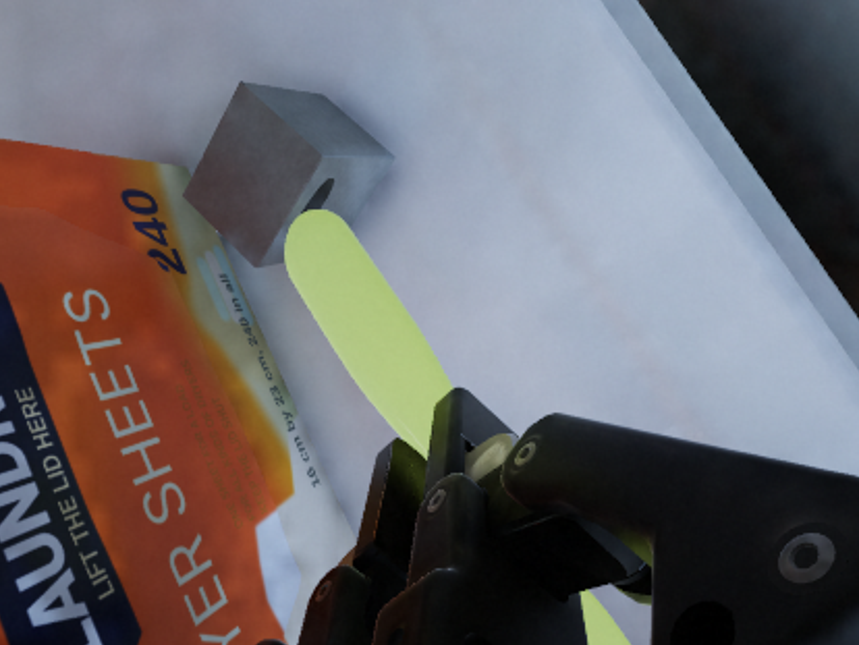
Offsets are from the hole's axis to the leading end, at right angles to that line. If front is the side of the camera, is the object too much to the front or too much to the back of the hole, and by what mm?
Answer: Too much to the front, 6.8 mm.
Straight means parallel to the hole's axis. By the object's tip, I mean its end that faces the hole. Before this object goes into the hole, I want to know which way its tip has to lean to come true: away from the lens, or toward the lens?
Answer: Toward the lens
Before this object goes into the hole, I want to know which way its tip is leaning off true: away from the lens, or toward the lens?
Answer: Away from the lens
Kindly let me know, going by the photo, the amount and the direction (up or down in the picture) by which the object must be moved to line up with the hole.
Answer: Up, 3.4 mm
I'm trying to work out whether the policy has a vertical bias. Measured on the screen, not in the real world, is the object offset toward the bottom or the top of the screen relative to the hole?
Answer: Bottom
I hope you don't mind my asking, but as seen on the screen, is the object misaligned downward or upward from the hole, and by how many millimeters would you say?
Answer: Downward, 3.4 mm
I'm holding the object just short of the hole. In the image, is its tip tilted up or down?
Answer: Up
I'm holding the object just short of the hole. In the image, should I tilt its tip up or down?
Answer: Down
